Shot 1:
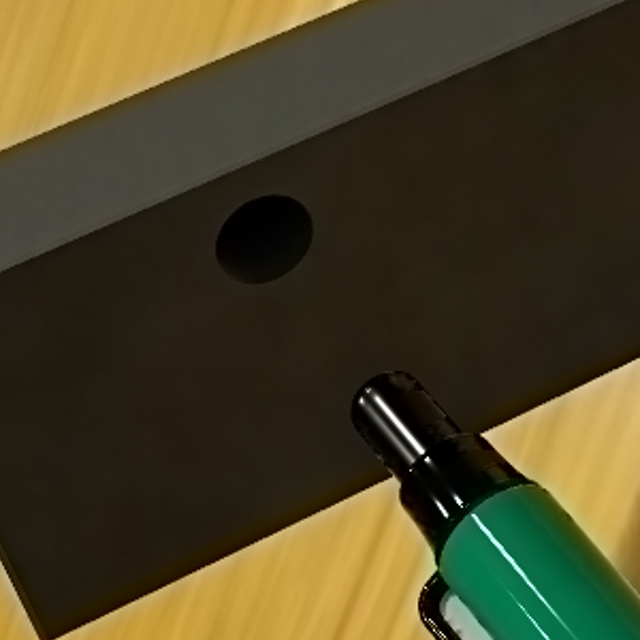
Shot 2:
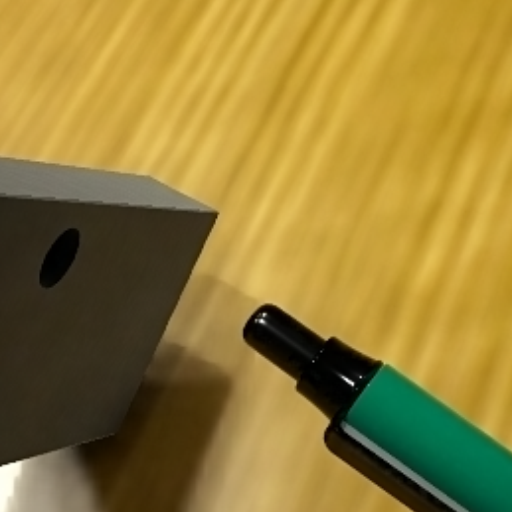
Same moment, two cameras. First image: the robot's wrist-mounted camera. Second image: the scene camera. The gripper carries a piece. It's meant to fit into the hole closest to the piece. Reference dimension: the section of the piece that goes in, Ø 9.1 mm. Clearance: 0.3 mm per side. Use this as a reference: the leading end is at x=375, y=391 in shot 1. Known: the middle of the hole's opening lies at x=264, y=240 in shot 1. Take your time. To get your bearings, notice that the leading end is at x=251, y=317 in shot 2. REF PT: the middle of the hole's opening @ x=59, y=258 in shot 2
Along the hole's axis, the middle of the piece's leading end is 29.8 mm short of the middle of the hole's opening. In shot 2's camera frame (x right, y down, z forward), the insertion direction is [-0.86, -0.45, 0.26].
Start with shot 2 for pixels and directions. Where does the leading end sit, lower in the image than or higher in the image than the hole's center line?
higher
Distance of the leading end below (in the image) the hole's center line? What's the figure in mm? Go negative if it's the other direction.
-5
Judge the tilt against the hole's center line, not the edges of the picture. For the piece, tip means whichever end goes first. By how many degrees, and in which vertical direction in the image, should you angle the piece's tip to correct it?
8° down
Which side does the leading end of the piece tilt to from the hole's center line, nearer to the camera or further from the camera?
nearer
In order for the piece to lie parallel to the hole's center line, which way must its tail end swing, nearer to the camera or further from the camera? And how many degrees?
7° nearer
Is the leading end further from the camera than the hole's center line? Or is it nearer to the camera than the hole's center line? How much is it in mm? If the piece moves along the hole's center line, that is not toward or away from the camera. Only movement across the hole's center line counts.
3 mm nearer
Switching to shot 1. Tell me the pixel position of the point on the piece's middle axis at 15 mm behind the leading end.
x=474, y=508
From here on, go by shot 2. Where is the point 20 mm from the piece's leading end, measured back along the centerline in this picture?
x=372, y=404
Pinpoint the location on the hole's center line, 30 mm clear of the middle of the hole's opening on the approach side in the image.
x=239, y=355
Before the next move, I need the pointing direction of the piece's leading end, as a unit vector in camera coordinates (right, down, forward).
[-0.81, -0.57, 0.15]
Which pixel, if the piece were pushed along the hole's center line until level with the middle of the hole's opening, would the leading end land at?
x=70, y=221
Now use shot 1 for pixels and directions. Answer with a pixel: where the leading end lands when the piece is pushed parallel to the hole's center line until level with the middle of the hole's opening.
x=230, y=200
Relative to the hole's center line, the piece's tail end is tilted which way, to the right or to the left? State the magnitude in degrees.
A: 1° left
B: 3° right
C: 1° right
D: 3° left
B
